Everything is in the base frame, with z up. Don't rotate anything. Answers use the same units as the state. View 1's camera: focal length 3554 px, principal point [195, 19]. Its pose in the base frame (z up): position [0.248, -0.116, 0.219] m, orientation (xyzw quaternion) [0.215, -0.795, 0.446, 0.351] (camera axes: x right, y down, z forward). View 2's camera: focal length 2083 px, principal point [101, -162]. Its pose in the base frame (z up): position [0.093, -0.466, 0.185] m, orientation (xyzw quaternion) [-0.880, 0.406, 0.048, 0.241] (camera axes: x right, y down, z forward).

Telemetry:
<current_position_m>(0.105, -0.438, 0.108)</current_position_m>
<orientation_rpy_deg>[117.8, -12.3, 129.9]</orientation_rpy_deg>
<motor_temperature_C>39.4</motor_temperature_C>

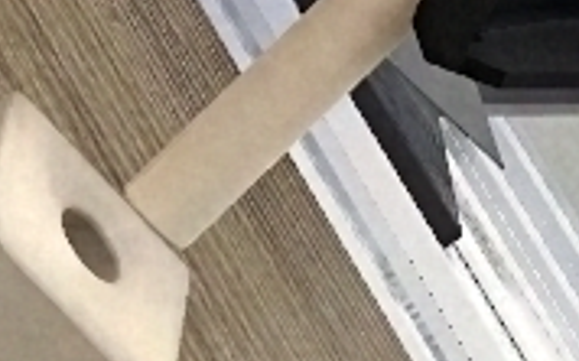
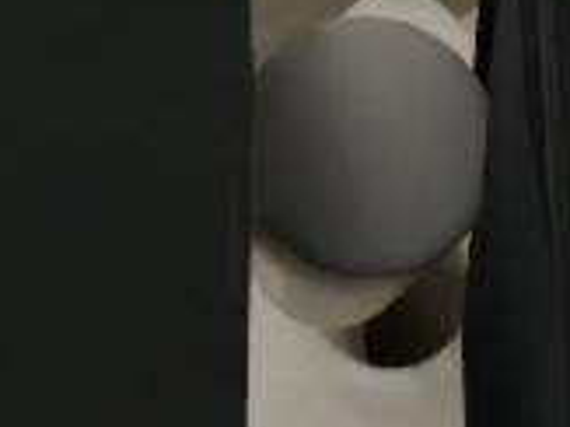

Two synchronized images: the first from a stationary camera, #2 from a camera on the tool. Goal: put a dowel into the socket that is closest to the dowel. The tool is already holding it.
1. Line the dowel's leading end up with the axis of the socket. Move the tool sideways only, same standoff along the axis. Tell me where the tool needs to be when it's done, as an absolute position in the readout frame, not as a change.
(0.106, -0.440, 0.108)
